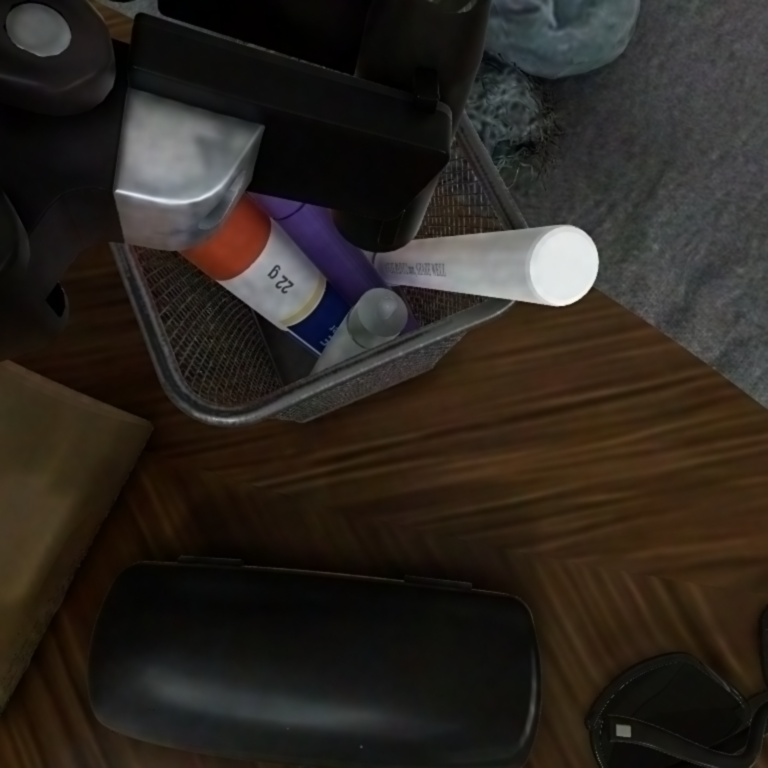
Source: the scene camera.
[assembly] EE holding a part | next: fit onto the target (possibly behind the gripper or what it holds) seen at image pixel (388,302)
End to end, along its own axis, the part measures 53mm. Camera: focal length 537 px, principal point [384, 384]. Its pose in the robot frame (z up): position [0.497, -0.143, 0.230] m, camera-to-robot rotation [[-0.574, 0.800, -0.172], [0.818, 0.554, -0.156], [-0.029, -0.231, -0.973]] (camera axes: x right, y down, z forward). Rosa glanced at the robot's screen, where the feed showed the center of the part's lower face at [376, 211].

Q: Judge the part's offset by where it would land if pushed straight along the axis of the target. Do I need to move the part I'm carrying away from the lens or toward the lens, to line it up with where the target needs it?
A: I need to move it toward the lens.

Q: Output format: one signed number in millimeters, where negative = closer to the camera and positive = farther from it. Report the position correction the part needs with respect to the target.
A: -6

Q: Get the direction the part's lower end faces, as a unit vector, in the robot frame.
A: [0.12, -0.15, -0.98]

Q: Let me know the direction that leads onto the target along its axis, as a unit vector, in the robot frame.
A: [0.00, 0.00, -1.00]

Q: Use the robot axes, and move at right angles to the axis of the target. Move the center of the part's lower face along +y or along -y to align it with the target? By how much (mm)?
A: 5 mm +y

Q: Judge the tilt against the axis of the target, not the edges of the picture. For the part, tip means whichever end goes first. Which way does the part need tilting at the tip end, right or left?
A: Right

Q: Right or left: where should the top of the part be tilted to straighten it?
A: left

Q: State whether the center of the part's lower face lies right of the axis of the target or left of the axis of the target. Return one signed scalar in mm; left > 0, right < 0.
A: +1

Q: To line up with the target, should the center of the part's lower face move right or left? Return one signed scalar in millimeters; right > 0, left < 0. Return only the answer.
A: +1

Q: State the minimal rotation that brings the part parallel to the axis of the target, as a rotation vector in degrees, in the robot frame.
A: [9, 7, 0]
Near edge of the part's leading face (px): [379, 253]
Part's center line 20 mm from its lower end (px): [394, 145]
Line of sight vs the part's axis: 33°
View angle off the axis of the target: 22°
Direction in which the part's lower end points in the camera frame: [-0.17, 0.24, 0.96]
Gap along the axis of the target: 33 mm
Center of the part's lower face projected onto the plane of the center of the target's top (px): [381, 280]
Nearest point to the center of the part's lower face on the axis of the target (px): [385, 239]
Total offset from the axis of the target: 6 mm
